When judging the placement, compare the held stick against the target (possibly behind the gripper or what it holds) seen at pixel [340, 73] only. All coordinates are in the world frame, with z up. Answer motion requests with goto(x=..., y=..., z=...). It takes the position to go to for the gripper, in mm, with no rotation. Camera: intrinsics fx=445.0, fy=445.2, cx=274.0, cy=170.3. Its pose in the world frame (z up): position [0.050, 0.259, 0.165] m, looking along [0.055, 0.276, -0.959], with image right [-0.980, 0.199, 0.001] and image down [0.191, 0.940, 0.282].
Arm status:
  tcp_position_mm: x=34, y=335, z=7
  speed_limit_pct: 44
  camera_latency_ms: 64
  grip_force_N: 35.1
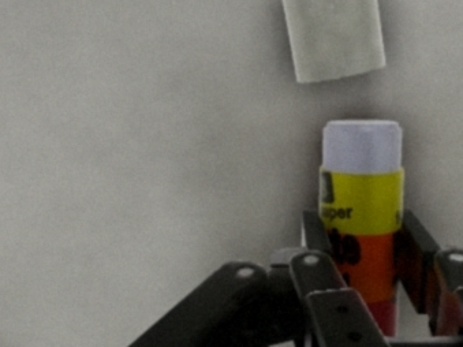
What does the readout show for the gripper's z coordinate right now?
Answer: 7
